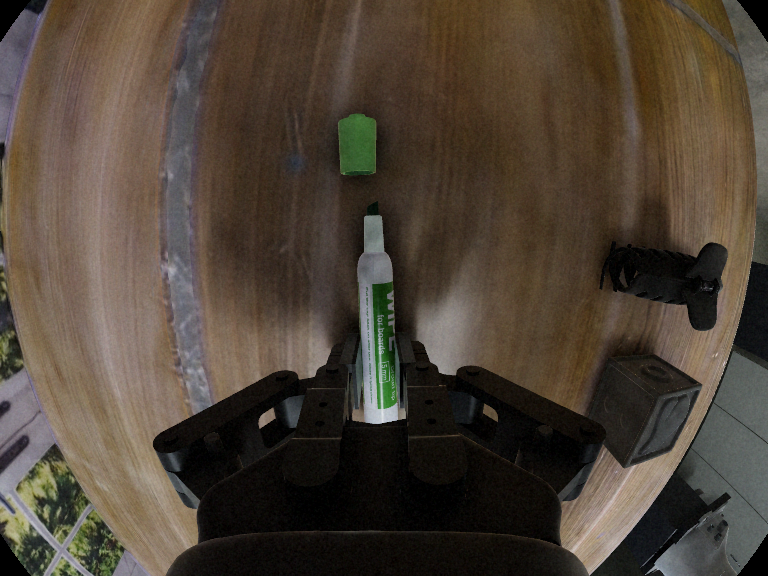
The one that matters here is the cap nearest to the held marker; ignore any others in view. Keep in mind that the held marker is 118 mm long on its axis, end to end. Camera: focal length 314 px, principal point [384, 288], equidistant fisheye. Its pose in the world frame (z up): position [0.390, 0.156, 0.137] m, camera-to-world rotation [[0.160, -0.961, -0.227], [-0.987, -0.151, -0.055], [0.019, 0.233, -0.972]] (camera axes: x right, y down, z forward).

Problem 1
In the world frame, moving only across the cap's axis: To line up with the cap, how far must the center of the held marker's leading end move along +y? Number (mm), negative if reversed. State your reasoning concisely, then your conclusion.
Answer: Move right ≈ -6.8 mm, along [0.19, -0.98, -0.03]
Move to the far side ≈ -2.5 mm, along [-0.01, 0.03, -1.00]
y: -6.8 × -0.98 + -2.5 × 0.03 = 6.6 mm
Answer: +6.6
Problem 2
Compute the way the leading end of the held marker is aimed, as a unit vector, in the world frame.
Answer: [0.98, 0.19, -0.03]
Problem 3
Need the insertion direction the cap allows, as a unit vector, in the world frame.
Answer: [0.98, 0.19, 0.00]
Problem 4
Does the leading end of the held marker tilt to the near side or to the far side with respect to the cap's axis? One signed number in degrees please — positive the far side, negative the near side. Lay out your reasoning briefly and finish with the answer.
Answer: If it were straight, the held marker would be seen about 87° from end-on
It's seen about 86° from end-on
Its back end leans 87 - 86 = 1° to the near side, so its leading end points to the far side
Answer: +1
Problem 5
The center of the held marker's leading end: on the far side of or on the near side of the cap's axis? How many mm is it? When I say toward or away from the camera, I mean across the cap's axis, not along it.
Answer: Unclear from this view: somewhere between 8.0 mm to the near side and 6.0 mm to the far side. A closer look or another angle would help.
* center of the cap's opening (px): [358, 172]
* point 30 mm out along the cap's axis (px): [360, 239]
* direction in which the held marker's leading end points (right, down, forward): [-0.03, -0.98, -0.20]
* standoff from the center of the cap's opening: 12.9 mm
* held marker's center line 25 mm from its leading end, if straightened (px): [376, 256]
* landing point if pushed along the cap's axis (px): [373, 173]
